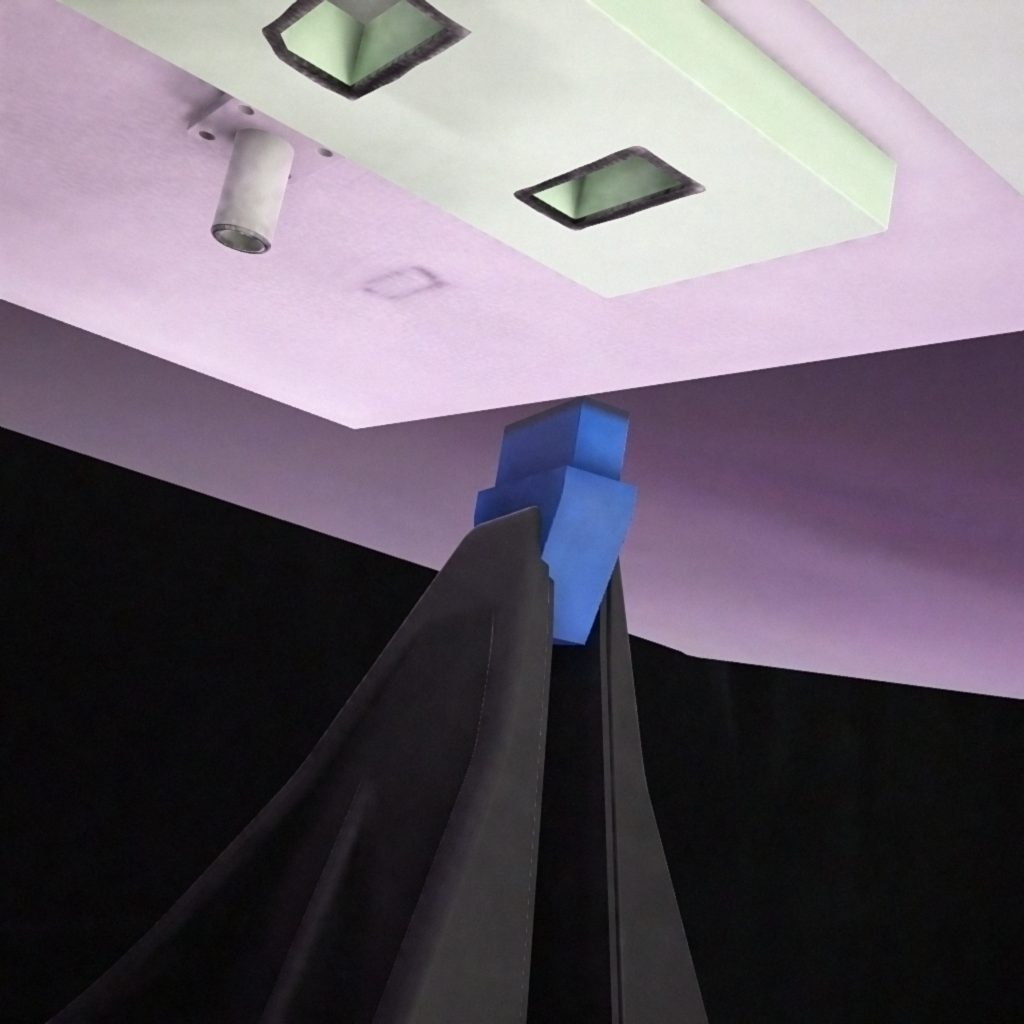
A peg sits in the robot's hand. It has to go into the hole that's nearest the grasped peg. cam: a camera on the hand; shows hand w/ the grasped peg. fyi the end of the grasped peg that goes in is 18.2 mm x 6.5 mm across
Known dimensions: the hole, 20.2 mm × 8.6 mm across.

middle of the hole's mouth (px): (603, 192)
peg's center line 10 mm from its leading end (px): (551, 500)
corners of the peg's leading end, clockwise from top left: (504, 426), (582, 395), (630, 411), (548, 440)
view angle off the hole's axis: 63.0 deg
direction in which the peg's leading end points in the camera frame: [0.16, -0.96, 0.22]
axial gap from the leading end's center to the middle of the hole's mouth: 29.6 mm
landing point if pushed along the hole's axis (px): (608, 192)
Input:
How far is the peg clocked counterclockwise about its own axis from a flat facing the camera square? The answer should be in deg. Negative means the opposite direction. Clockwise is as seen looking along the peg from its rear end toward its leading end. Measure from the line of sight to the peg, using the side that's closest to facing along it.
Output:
-28.9
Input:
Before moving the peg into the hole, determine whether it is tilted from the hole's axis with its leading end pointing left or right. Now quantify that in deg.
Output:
left, 2.1 deg
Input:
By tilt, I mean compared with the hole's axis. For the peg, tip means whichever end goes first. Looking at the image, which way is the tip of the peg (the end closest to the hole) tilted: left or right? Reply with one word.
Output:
left
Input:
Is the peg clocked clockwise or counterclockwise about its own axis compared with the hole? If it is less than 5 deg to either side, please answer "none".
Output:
counterclockwise
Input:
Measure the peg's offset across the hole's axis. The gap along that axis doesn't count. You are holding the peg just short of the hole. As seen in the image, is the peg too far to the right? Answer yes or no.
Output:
Yes
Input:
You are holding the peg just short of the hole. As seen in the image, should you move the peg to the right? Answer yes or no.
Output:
No
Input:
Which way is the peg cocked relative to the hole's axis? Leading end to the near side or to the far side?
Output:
far side
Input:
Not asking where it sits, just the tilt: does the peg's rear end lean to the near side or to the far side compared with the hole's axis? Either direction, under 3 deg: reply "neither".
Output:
neither
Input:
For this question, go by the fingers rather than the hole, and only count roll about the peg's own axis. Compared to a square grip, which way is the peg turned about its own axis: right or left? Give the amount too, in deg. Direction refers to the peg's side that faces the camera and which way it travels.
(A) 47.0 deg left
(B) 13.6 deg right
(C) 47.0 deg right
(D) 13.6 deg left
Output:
D
